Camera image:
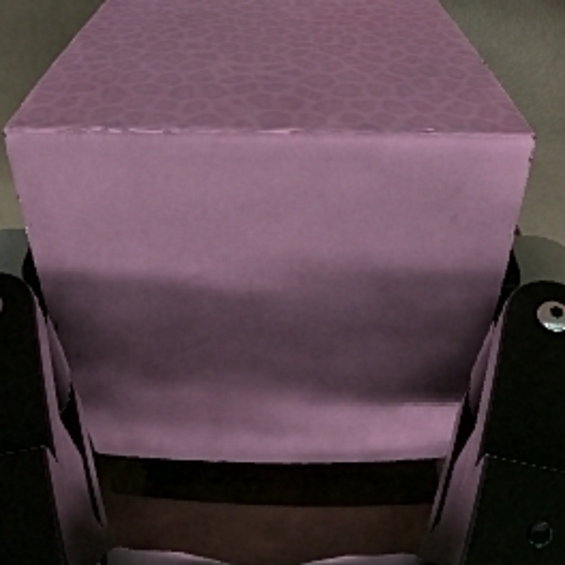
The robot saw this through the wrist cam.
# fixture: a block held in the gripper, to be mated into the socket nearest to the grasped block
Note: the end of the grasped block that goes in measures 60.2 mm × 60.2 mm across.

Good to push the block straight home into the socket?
Not yet. Twist the block 2 deg clockwise, as seen from its tail end. Shift the block 5 mm right and 6 mm closer to the camera. Then slide it straight in.

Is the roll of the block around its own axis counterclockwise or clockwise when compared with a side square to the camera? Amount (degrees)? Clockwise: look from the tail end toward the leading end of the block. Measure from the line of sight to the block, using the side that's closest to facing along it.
0 deg

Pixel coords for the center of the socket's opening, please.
[296, 369]

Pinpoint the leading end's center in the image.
[272, 337]

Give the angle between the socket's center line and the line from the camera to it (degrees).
40

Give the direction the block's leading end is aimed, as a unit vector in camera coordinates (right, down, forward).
[-0.01, 0.86, 0.51]

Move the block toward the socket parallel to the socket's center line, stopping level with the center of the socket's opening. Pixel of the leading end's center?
[273, 346]

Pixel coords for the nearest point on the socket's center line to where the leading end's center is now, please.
[296, 360]
